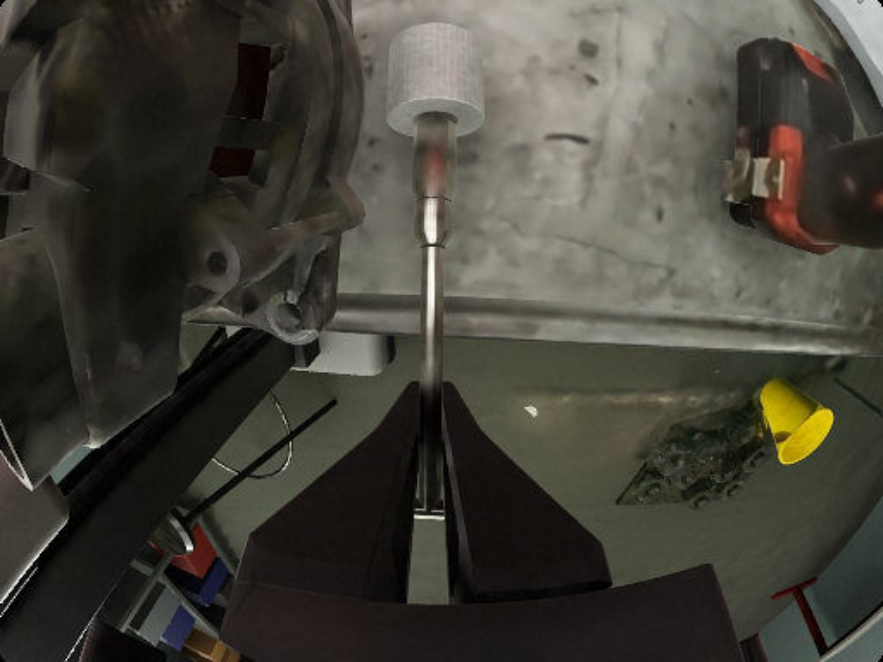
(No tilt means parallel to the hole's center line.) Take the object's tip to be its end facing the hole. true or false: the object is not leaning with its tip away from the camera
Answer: false
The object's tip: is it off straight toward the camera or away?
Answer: Away, by 8.2°.
